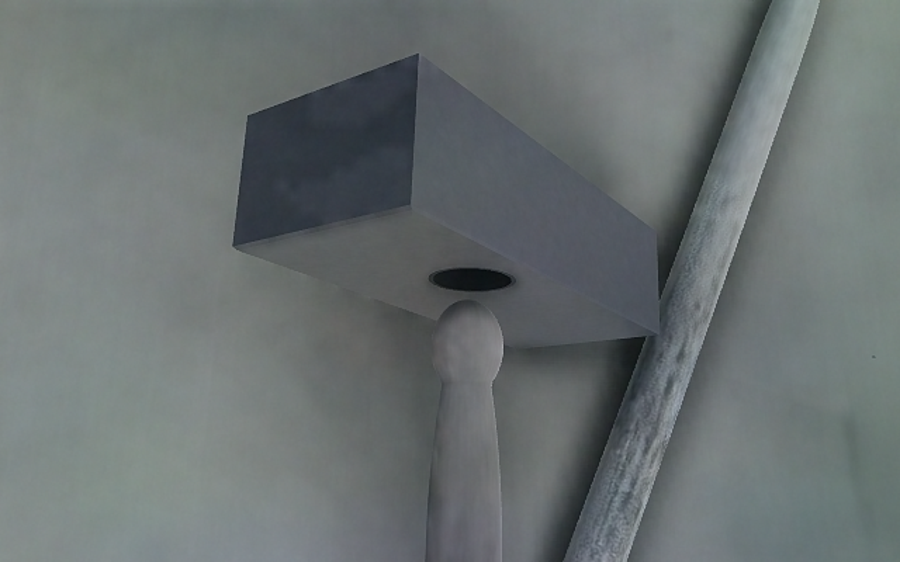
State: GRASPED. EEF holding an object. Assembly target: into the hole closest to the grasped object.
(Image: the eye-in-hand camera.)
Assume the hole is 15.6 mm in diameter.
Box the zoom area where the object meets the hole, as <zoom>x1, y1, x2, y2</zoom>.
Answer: <zoom>300, 160, 680, 540</zoom>
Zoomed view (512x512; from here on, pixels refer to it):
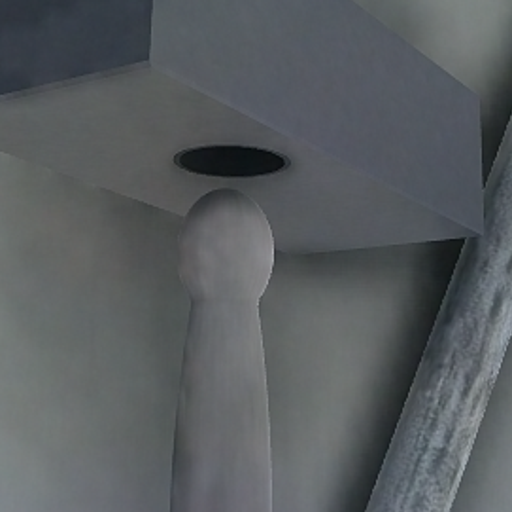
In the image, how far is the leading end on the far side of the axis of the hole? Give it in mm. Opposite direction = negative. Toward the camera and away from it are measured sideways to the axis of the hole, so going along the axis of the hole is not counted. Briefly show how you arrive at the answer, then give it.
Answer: Leading end at [226, 189], hole at [231, 161]
Gap along the axis ≈ 2.2 mm
Pushed straight in, it lands at [226, 175]
Its miss has a component of 13.5 px to the far side
Scale that way ≈ 1.83 px/mm
Offset = 13.5 / 1.83 = 7.4 mm
Answer: +7.4
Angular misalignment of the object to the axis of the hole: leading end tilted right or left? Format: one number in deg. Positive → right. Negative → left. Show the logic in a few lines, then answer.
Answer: Leading end at [226, 189]
30 mm back along its center line: [222, 388]
If it were straight, that would be at [219, 388]
The difference has a component of 3.0 px right
At about 6.86 px/mm, that's 3.0 / 6.86 = 0.4 mm
Its tail end leans asin(0.4 / 30) = 1° that way, so its leading end points left
Answer: -1
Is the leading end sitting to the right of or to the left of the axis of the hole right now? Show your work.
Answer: Leading end at [226, 189], hole at [231, 161]
Gap along the axis ≈ 2.2 mm
Pushed straight in, it lands at [226, 175]
Its miss has a component of 4.7 px left
Scale that way ≈ 6.64 px/mm
Offset = 4.7 / 6.64 = 0.7 mm
Answer: left
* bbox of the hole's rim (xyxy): [179, 146, 284, 176]
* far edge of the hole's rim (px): [231, 176]
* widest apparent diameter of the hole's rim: 106 px
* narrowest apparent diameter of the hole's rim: 30 px
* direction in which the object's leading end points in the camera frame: [0.02, -0.96, 0.27]
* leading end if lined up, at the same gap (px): [231, 176]
